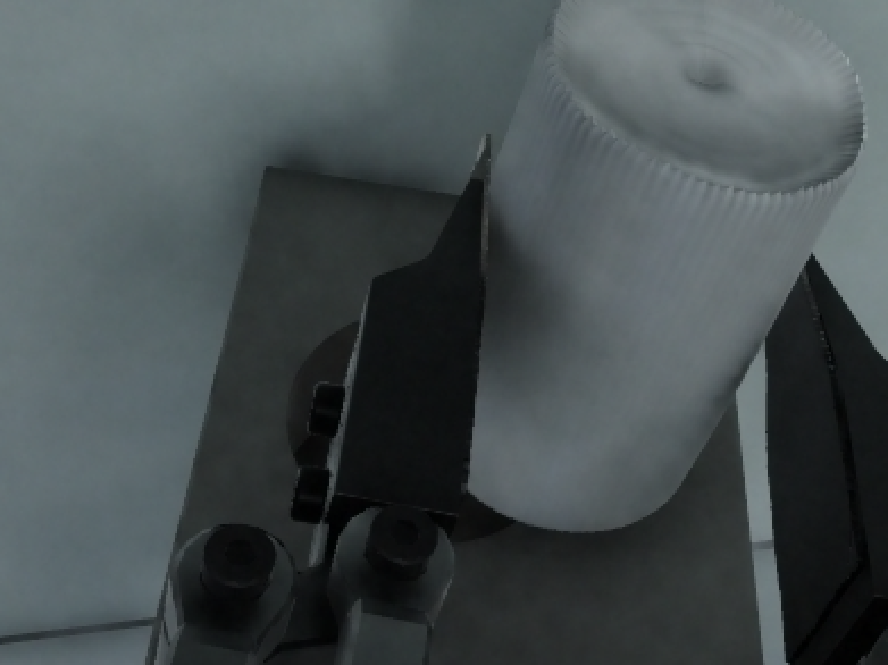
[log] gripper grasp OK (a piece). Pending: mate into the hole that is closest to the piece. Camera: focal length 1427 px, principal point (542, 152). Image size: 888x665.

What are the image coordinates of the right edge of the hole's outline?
(565, 457)
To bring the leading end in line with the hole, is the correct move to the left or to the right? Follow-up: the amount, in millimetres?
16.5 mm left
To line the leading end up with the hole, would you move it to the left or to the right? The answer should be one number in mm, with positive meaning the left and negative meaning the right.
16.5
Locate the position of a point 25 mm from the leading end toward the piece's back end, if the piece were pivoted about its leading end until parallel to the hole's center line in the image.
(594, 290)
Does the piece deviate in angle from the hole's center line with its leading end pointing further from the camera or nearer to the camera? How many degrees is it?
0 deg
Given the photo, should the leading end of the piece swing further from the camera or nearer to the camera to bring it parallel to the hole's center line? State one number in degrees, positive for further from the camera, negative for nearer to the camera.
0
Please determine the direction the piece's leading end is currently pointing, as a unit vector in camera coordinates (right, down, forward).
[-0.26, 0.71, 0.66]
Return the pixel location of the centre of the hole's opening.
(427, 418)
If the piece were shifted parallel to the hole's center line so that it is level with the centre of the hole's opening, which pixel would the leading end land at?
(543, 449)
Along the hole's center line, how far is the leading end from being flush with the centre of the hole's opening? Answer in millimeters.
7.9 mm
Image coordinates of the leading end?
(554, 414)
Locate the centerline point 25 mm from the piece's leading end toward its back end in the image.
(608, 295)
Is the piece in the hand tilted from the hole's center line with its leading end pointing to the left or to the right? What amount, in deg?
4 deg left
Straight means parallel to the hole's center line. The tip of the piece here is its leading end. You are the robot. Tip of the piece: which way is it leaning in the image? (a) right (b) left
b
